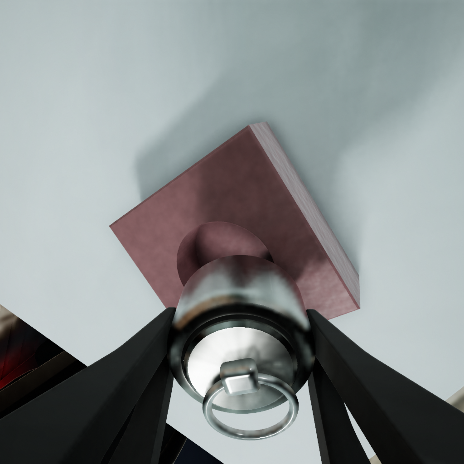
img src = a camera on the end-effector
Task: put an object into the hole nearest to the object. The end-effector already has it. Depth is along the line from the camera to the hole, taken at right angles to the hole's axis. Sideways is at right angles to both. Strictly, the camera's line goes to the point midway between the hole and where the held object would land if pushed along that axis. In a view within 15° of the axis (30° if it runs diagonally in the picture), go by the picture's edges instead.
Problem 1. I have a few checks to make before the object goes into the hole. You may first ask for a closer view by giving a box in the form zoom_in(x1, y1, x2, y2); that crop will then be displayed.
zoom_in(140, 160, 400, 420)
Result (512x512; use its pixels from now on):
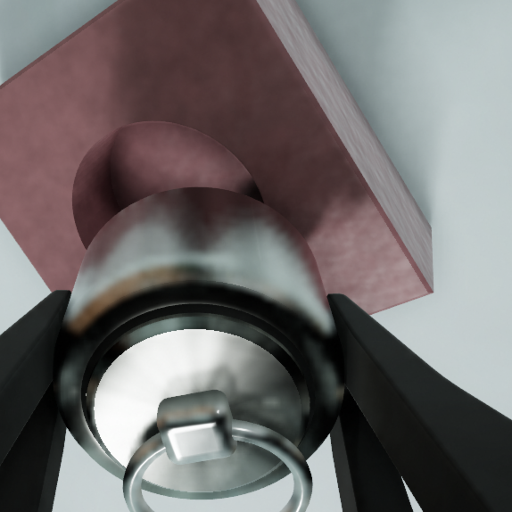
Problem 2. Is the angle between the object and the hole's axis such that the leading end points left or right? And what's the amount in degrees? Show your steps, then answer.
Leading end at [198, 294]
30 mm back along its center line: [197, 417]
If it were straight, that would be at [136, 407]
The difference has a component of 55.2 px right
At about 7.14 px/mm, that's 55.2 / 7.14 = 7.7 mm
Its rear end leans asin(7.7 / 30) = 15° that way, so its leading end points left
Answer: Left, 15°
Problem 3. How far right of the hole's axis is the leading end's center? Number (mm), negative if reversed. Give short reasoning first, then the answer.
Leading end at [198, 294], hole at [165, 220]
Gap along the axis ≈ 20.8 mm
Pushed straight in, it lands at [227, 241]
Its miss has a component of 63.7 px right
Scale that way ≈ 4.69 px/mm
Offset = 63.7 / 4.69 = 13.6 mm
Answer: 13.6
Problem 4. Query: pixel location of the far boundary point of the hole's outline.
[122, 289]
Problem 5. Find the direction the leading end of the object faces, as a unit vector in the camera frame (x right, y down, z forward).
[0.03, -0.36, 0.93]
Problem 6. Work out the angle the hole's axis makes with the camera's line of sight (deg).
34°
